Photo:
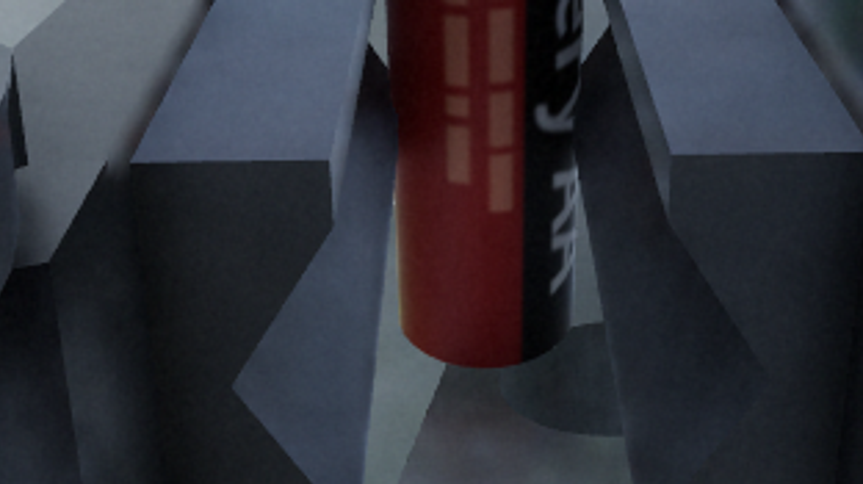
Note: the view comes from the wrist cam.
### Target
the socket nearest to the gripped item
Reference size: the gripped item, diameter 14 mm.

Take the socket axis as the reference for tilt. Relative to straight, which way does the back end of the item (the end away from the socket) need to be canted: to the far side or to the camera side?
Far side

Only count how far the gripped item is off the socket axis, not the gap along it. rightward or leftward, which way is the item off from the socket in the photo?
leftward

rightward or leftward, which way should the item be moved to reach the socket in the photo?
rightward

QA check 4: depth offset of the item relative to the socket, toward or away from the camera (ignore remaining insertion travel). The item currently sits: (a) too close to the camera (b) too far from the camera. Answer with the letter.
b

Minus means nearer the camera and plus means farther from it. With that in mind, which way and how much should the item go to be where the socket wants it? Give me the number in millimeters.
-5.3 mm

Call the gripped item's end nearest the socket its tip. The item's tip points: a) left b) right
a

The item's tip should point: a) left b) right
b
